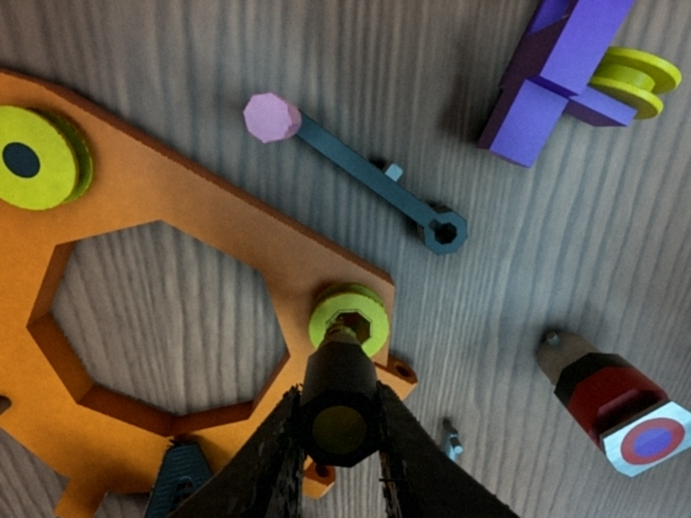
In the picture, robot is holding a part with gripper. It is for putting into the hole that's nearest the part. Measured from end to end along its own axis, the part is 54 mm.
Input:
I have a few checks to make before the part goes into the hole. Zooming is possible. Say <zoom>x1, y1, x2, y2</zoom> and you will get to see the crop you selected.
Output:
<zoom>270, 250, 470, 450</zoom>
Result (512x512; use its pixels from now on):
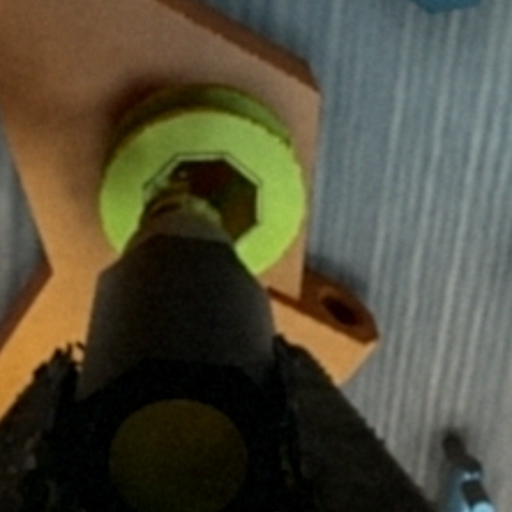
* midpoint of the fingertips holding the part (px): (179, 400)
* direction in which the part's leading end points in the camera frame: [-0.01, -0.21, 0.98]
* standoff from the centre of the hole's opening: 12.0 mm
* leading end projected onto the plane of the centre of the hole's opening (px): (177, 176)
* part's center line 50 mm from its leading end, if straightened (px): (196, 503)
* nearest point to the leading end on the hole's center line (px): (207, 249)

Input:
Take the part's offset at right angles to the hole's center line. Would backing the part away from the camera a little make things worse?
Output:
No

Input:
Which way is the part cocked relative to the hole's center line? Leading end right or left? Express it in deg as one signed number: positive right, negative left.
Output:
1

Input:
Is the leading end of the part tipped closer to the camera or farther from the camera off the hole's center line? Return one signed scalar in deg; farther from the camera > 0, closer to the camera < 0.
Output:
9

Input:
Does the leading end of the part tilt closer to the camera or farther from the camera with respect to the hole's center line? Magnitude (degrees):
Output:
farther, 9°
